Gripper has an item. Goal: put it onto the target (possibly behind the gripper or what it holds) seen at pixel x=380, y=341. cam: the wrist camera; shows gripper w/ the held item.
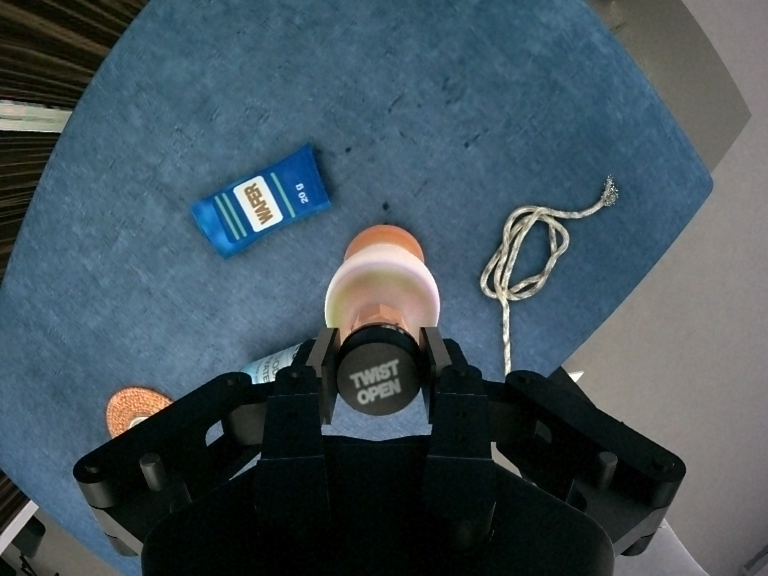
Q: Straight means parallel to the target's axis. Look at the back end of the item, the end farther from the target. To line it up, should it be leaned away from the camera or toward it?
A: Away

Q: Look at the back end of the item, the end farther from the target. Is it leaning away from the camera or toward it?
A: Toward it

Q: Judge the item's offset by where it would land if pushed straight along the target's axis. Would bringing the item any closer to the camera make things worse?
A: Yes
